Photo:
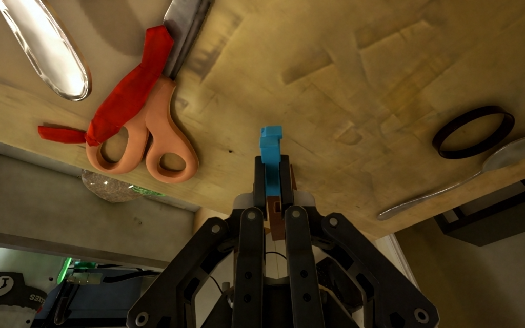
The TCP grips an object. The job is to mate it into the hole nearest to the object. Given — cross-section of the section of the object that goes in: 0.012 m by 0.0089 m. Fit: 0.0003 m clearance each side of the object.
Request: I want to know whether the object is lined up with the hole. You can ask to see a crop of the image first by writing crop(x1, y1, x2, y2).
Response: crop(230, 140, 340, 250)
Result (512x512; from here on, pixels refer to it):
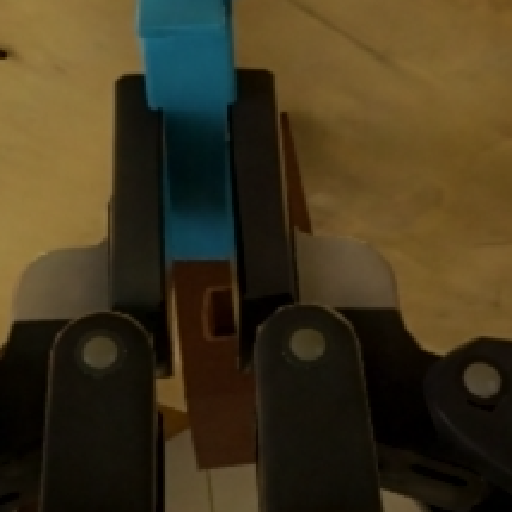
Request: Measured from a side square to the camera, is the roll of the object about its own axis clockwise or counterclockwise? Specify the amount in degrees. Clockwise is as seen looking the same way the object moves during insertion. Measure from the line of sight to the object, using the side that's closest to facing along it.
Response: 3° clockwise
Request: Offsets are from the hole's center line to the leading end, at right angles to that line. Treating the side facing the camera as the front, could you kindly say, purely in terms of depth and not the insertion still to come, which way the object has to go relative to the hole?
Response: Toward the back
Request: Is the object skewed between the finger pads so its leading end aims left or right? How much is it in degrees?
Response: 1° right
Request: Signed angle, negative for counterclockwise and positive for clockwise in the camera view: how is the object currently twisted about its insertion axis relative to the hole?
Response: 6°
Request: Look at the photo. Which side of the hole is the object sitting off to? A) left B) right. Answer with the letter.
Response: A
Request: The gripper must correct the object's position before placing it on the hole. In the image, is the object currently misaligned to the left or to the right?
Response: To the left
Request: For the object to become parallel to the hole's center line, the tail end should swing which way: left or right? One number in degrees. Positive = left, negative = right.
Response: 2
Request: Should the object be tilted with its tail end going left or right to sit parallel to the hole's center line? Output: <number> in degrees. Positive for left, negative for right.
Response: 2
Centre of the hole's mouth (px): [241, 310]
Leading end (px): [204, 238]
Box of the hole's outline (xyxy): [207, 284, 279, 336]
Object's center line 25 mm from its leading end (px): [196, 137]
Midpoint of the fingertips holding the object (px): [196, 110]
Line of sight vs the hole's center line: 31°
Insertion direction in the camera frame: [0.11, 0.65, 0.75]
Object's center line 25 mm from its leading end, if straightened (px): [191, 140]
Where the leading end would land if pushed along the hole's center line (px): [215, 325]
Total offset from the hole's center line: 5.6 mm
